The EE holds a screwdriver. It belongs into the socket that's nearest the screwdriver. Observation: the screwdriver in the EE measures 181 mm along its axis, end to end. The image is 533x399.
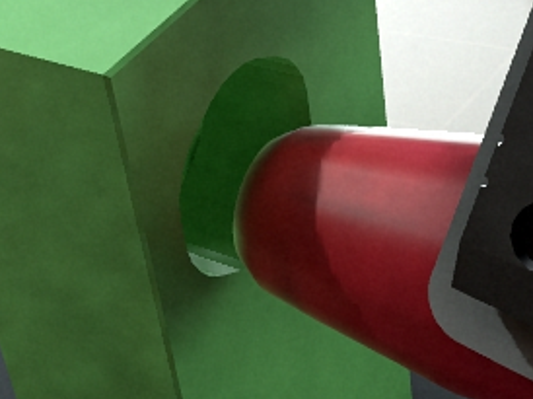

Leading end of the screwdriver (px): (262, 199)
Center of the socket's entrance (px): (248, 167)
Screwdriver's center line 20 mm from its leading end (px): (414, 243)
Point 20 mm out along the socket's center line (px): (397, 210)
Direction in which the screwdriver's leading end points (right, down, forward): [-0.71, -0.24, 0.67]
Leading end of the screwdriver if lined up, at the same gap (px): (269, 173)
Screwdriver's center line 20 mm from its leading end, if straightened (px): (414, 246)
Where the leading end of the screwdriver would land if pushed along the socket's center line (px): (242, 193)
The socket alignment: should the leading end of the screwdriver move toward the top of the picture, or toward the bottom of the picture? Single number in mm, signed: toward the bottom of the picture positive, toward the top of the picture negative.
-3.3
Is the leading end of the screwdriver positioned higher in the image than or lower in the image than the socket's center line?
Lower
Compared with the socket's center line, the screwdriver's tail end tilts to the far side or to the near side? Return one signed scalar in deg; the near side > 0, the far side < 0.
0
